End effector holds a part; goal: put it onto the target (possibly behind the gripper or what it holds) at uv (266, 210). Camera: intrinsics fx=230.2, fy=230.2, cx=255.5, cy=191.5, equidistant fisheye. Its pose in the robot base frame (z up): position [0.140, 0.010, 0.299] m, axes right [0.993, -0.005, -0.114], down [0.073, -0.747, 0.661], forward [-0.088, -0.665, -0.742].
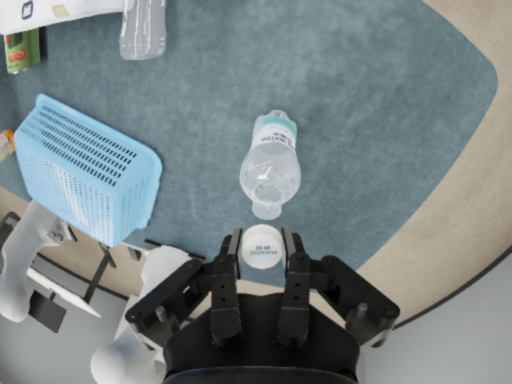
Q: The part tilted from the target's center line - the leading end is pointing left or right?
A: left
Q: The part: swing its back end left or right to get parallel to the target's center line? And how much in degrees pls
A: left, 4°
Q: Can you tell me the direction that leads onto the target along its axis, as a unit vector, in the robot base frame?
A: [0.00, 0.00, -1.00]
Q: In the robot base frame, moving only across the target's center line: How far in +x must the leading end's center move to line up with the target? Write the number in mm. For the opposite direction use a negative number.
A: +0.5
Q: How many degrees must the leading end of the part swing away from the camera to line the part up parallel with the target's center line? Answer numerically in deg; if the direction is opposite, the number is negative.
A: -23
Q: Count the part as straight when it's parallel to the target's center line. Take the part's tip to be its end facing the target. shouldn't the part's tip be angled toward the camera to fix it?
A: yes
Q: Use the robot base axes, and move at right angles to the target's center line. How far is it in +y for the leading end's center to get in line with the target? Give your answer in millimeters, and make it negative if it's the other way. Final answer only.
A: +0.3
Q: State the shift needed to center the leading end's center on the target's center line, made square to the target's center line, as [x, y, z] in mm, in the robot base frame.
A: [0.5, 0.3, 0.0]
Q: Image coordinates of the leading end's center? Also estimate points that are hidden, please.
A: [262, 242]
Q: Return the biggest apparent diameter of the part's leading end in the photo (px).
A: 41 px
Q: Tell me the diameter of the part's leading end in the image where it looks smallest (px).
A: 34 px
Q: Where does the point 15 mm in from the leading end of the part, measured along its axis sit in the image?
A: [262, 253]
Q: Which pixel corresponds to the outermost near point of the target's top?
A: [267, 199]
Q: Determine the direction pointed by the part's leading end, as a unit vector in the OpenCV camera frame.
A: [0.03, -0.33, 0.94]
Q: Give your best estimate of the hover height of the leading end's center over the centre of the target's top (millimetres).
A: 33.5 mm
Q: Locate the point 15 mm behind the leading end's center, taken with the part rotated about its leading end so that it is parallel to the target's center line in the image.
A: [260, 258]
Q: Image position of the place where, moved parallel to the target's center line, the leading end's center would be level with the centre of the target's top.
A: [265, 210]
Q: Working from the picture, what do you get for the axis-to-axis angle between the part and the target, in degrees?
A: 23°
